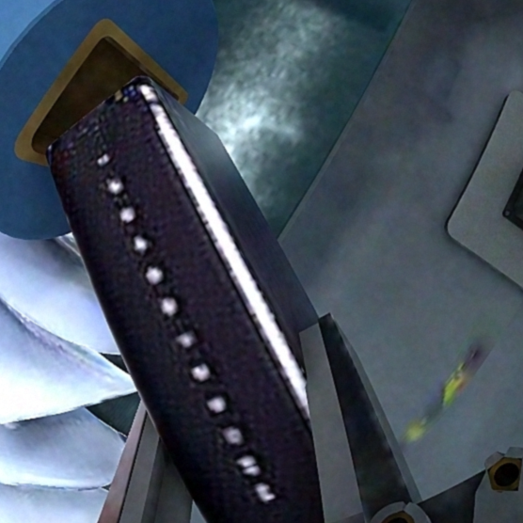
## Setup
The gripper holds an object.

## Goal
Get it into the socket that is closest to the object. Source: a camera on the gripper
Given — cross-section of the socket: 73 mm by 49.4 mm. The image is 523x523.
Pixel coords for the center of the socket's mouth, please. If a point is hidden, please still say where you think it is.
(114, 118)

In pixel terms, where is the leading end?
(138, 140)

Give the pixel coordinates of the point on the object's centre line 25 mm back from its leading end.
(163, 192)

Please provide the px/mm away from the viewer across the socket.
1.3

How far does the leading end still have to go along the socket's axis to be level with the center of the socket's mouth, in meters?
0.0140 m

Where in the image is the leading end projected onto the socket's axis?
(137, 136)

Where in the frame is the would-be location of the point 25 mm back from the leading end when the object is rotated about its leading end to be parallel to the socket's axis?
(183, 176)

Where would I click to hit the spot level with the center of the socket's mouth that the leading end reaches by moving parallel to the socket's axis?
(116, 122)

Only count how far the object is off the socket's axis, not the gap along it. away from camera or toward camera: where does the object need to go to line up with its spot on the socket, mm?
toward camera, 2.9 mm

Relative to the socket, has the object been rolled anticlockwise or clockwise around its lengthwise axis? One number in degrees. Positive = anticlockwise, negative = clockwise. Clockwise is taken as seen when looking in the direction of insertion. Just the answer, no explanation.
1.1

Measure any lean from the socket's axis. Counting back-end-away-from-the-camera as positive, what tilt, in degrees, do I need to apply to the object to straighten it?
3.5 degrees

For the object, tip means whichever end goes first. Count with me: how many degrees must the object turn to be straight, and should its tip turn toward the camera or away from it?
3.5 degrees, toward the camera.

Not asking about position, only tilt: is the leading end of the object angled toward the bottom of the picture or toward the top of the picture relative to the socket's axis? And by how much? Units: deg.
up, 22.0°

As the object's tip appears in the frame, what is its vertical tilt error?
Tip tilted up

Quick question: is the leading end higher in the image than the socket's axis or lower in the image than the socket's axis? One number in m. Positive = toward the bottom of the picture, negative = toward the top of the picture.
0.0008
